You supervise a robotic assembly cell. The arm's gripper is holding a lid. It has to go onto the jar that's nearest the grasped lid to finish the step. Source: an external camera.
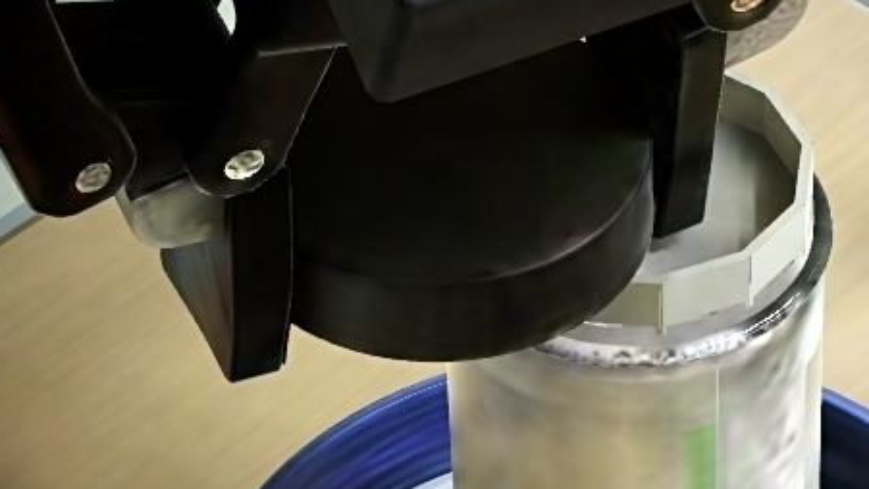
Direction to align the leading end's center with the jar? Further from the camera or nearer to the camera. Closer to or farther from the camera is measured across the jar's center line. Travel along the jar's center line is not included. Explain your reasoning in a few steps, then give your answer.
Leading end at (442,218), jar at (633,162)
Gap along the axis ≈ 2.9 mm
Pushed straight on, it lands at (442,236)
Its miss has a component of 67.5 px nearer to the camera
Scale that way ≈ 5.47 px/mm
Offset = 67.5 / 5.47 = 12.3 mm
Answer: Further
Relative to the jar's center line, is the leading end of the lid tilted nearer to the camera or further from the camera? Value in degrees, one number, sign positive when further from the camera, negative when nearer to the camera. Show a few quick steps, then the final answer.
If it were straight, the lid would be seen about 49° from end-on
It's seen about 48° from end-on
Its top leans 49 - 48 = 1° nearer to the camera, so its leading end points further from the camera
Answer: 1
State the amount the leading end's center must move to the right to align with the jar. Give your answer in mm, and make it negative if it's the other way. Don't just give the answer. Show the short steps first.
Leading end at (442,218), jar at (633,162)
Gap along the axis ≈ 2.9 mm
Pushed straight on, it lands at (442,236)
Its miss has a component of 193.0 px to the left
Scale that way ≈ 8.37 px/mm
Offset = 193.0 / 8.37 = 23.1 mm
Answer: 23.1
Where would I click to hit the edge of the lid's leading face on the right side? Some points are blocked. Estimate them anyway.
(654,211)
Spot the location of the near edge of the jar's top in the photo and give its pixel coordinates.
(640,284)
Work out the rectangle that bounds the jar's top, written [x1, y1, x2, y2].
[451, 49, 811, 282]
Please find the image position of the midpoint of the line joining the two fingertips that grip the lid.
(437,264)
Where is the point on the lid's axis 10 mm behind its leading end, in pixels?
(438,154)
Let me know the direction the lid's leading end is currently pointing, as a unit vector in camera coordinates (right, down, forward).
[0.02, 0.74, 0.67]
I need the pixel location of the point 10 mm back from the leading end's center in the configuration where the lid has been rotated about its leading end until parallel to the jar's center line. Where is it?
(438,153)
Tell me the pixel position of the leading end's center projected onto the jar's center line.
(633,144)
